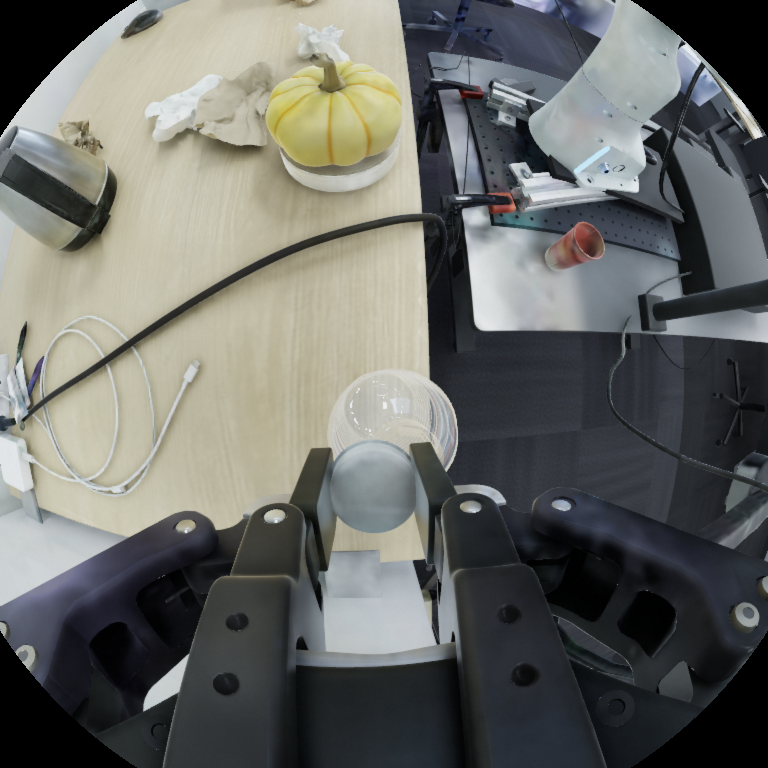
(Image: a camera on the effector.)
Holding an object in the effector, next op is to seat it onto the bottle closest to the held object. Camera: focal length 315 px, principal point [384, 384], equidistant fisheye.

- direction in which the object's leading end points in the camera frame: [-0.05, -0.05, 1.00]
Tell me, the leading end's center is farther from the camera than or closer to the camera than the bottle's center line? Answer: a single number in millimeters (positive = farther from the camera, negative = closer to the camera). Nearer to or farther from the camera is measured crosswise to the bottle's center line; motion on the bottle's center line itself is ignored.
2.4
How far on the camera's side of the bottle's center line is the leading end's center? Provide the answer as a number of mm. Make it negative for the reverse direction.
-2.4
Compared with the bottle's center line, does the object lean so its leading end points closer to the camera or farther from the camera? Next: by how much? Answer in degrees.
closer, 1 degree
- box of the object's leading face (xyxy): [329, 438, 417, 520]
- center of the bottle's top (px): [407, 461]
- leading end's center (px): [373, 481]
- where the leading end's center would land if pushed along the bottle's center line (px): [373, 479]
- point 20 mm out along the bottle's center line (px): [418, 481]
